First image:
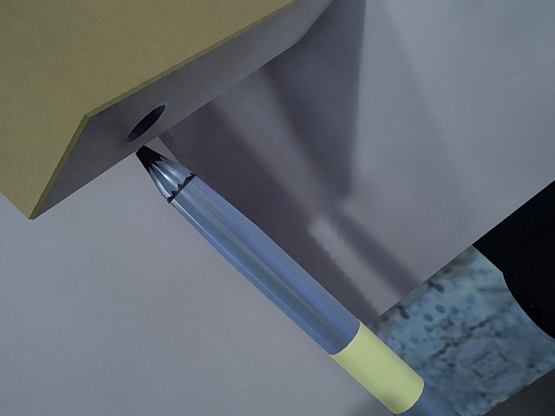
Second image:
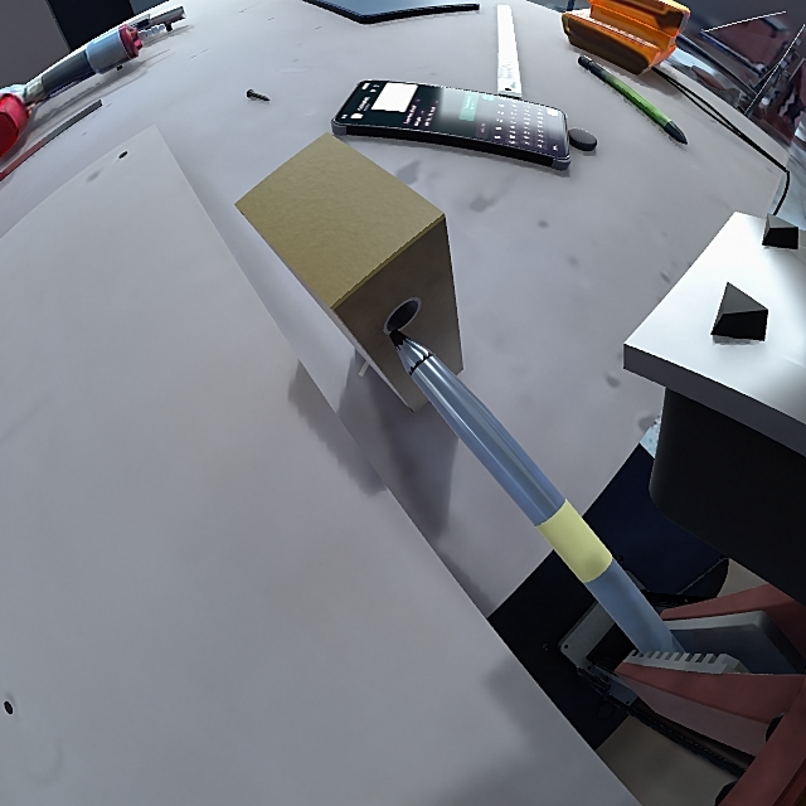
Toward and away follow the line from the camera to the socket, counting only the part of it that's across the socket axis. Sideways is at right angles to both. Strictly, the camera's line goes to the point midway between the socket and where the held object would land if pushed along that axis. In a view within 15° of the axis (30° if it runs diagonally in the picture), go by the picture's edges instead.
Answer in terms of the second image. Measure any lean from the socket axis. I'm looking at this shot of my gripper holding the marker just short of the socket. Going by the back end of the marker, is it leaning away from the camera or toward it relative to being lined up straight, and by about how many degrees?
Away from the camera, 4°
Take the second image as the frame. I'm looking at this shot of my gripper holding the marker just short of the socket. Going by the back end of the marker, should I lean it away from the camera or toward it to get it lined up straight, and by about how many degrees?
Toward the camera, 4°
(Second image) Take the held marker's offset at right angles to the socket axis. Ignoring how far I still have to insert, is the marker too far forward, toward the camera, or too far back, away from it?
It's too far forward.
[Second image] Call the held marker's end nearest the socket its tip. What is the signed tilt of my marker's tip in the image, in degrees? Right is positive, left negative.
2°
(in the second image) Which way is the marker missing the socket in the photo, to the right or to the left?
It's missing it to the left.
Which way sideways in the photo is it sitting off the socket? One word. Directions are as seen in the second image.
left
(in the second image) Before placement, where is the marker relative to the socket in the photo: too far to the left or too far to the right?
It's too far to the left.
